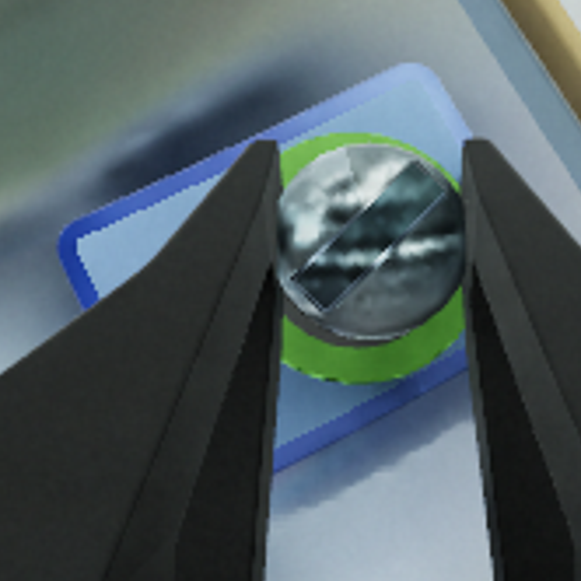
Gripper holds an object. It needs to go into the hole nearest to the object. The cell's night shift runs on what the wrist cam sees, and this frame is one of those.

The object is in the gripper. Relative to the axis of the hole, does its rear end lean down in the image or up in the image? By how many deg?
1 degree down
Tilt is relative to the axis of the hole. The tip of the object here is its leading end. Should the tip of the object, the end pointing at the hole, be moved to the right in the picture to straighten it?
No
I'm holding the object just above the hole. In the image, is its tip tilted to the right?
Yes
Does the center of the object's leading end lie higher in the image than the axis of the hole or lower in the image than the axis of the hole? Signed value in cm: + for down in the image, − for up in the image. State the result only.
0.16
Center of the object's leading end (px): (371, 248)
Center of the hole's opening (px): (356, 255)
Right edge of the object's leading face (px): (464, 249)
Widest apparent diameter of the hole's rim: 165 px
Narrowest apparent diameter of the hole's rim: 158 px
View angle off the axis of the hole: 8 degrees
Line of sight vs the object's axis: 7 degrees
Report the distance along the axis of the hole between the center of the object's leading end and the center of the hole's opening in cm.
Hard to tell from nearly end-on: roughly 1.70 to 3.20 cm. A side view would help.
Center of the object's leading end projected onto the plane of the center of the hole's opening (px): (357, 266)
